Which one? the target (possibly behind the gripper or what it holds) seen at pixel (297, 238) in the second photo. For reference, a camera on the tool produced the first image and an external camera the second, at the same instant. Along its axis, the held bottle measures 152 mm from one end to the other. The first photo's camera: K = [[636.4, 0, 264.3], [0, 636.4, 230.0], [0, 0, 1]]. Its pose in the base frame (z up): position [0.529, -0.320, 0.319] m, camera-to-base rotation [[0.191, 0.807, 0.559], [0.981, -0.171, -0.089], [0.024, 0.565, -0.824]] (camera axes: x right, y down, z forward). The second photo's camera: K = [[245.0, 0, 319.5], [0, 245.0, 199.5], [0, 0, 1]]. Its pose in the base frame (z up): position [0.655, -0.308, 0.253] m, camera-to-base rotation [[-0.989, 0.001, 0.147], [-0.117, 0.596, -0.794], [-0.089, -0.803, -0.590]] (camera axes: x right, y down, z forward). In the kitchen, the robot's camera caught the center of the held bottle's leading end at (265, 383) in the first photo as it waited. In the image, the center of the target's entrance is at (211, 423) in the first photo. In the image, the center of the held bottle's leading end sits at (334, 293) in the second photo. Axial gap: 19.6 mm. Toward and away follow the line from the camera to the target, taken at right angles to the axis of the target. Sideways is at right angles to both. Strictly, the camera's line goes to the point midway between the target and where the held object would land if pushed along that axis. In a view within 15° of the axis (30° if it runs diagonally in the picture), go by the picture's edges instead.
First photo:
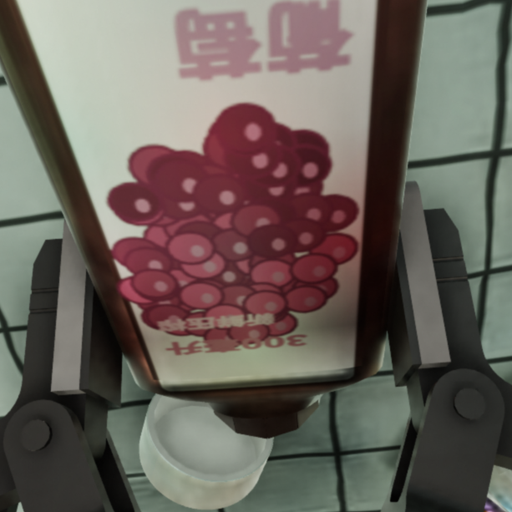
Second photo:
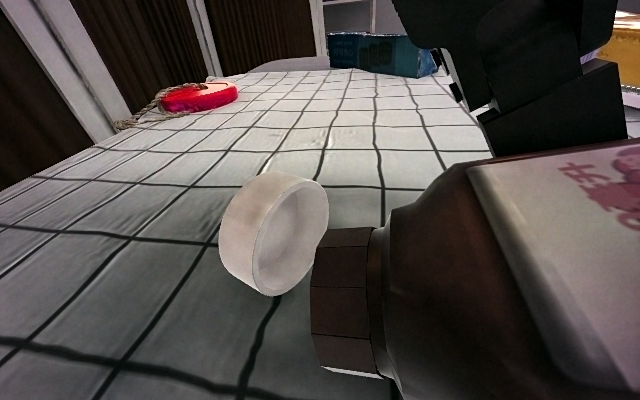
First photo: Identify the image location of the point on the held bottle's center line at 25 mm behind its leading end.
(258, 332)

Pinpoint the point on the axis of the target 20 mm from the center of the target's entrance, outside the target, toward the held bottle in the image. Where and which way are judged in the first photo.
(227, 376)

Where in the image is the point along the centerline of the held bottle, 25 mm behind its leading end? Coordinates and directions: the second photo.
(448, 297)

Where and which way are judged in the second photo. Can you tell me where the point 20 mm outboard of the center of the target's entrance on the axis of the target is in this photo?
(355, 263)

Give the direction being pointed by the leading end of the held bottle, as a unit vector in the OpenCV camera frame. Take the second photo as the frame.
[-0.93, 0.11, 0.36]

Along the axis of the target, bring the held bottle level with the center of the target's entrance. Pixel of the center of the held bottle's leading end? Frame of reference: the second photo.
(275, 262)

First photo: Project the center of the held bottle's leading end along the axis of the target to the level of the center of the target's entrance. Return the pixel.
(247, 428)

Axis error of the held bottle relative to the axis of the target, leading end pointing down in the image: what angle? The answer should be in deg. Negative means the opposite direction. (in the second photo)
23

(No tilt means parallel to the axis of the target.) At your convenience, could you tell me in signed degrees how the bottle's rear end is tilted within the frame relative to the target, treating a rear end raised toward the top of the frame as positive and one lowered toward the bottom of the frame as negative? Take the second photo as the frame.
+23°

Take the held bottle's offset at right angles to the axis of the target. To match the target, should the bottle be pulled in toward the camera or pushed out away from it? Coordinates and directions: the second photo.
Pushed out

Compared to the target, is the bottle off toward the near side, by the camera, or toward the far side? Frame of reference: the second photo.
Toward the near side, 5.6 mm.

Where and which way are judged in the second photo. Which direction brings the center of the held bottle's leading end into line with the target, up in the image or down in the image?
up

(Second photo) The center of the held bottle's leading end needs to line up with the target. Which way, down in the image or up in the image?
up
